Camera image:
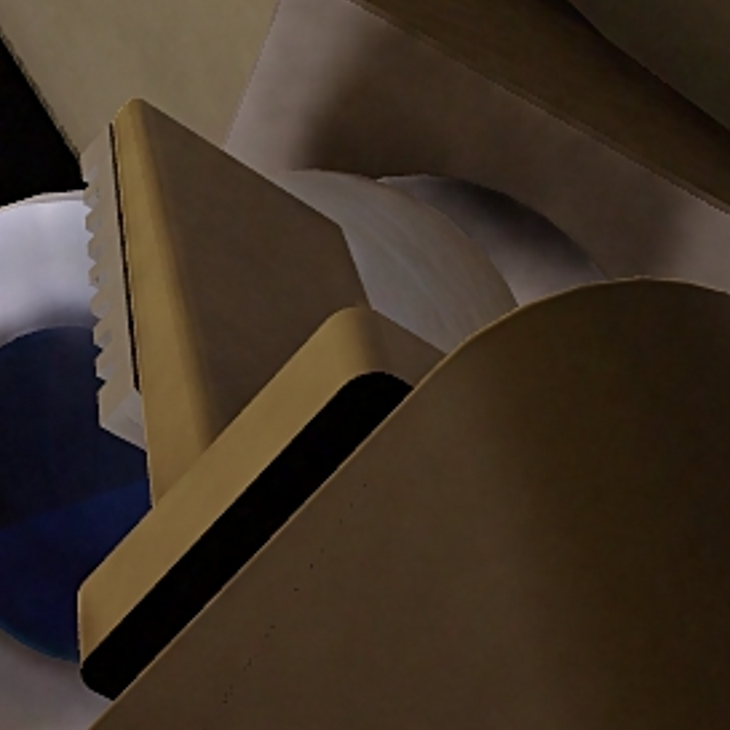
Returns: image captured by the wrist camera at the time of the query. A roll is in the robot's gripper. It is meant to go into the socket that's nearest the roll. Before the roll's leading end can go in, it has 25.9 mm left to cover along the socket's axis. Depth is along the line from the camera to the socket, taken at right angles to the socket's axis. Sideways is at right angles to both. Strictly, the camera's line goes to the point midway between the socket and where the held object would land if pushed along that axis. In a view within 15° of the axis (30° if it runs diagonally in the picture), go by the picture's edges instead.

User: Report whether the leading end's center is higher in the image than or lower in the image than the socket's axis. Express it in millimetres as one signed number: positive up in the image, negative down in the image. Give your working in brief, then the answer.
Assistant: Leading end at (316, 412), socket at (439, 393)
Gap along the axis ≈ 25.9 mm
Pushed straight in, it lands at (411, 346)
Its miss has a component of 55.2 px up in the image
Scale that way ≈ 7.93 px/mm
Offset = 55.2 / 7.93 = 7.0 mm
So: +7.0
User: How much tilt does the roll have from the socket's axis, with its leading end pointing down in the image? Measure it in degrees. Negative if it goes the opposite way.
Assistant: +6
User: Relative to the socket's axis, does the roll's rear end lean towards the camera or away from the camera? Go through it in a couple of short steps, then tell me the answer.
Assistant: If it were straight, the roll would be seen about 34° from end-on
It's seen about 25° from end-on
Its rear end leans 34 - 25 = 9° towards the camera, so its leading end points away from the camera
So: towards
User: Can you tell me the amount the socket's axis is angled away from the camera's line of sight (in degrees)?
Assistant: 31°
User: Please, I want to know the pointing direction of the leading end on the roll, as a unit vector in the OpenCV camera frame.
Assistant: [0.37, -0.06, 0.93]
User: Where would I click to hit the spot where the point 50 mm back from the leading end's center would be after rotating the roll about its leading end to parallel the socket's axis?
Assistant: (69, 584)
